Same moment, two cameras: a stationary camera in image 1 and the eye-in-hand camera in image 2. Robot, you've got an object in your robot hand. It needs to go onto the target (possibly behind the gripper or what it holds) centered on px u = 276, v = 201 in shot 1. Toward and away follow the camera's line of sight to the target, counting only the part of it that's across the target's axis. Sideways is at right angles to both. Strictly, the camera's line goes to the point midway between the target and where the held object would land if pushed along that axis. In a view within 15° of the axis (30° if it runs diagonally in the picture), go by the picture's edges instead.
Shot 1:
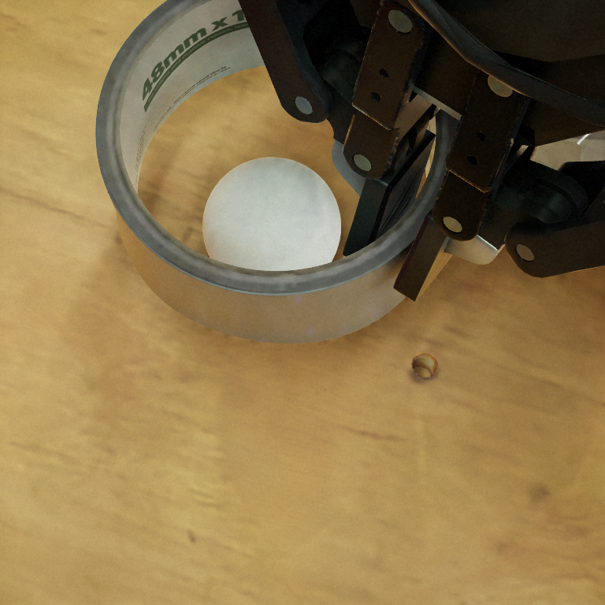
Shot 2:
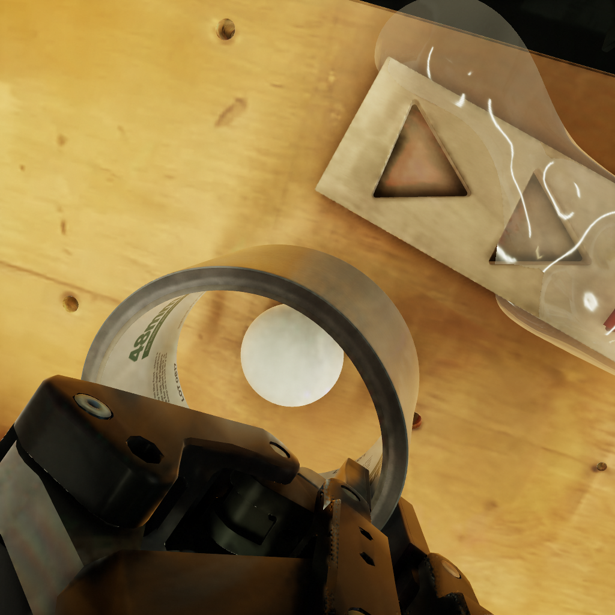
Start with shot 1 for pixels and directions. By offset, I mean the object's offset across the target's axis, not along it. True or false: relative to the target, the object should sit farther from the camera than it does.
False

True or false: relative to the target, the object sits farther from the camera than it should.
True

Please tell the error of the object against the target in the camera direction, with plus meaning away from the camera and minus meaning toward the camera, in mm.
+2 mm

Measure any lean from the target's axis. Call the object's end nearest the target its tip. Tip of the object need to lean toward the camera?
Yes

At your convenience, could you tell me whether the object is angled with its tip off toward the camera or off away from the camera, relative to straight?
Away

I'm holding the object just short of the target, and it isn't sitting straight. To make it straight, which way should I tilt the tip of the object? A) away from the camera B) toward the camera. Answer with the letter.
B

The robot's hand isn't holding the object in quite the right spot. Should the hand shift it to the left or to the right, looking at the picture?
It should shift it to the left.

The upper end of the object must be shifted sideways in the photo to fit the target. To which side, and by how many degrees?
Right, 6°
